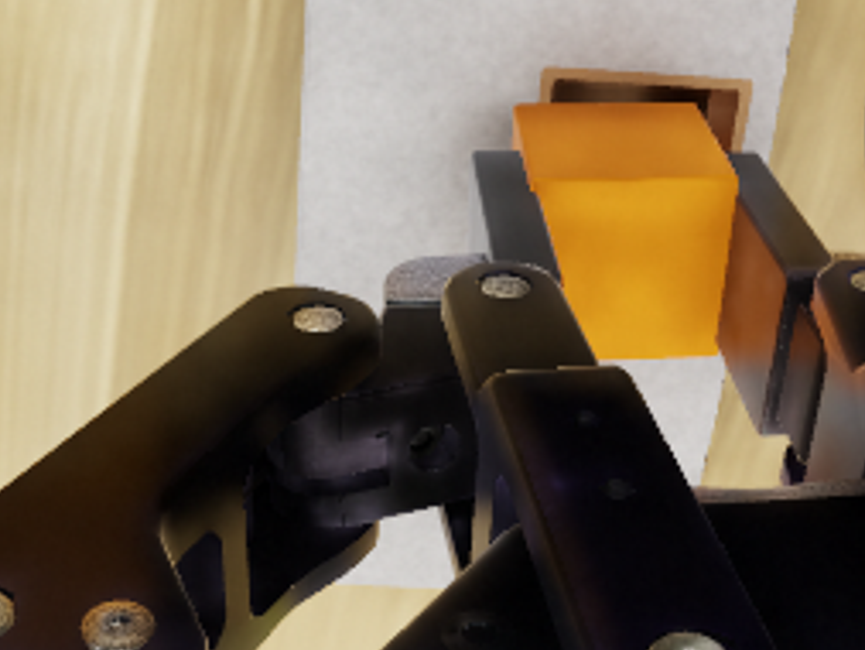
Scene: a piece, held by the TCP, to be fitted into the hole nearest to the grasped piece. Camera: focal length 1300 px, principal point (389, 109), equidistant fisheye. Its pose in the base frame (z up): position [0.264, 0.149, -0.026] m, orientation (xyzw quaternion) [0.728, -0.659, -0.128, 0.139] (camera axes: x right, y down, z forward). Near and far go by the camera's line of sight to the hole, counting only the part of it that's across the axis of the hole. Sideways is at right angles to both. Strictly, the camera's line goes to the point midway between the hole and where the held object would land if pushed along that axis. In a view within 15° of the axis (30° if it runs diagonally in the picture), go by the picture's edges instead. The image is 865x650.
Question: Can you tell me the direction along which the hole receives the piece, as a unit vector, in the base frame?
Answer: [0.00, 0.00, -1.00]
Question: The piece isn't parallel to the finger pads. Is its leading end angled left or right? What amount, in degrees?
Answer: 0.6° right
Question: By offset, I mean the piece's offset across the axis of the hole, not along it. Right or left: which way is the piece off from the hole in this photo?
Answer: It's off to the left.
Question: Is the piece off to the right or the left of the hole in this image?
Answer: The left
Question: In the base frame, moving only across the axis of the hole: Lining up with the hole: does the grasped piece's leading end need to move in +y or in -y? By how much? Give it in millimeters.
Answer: 5.1 mm -y
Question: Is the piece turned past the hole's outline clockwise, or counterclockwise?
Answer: counterclockwise
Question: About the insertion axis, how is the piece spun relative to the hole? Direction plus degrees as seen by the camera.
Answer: CCW 4.1°
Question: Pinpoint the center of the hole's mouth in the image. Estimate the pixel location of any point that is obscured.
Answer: (635, 173)
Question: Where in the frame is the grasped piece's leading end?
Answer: (600, 187)
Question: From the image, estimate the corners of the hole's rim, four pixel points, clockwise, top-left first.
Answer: (553, 78), (741, 90), (710, 262), (532, 254)
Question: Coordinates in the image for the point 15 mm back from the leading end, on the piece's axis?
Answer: (616, 234)
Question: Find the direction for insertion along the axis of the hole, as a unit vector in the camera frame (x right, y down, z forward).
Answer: [0.00, -0.37, 0.93]
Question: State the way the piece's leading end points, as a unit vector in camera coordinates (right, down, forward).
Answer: [0.00, -0.37, 0.93]
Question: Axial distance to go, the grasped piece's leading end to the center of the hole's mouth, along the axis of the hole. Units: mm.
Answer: 1.2 mm
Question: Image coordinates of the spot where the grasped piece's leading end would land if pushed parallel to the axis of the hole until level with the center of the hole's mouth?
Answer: (599, 183)
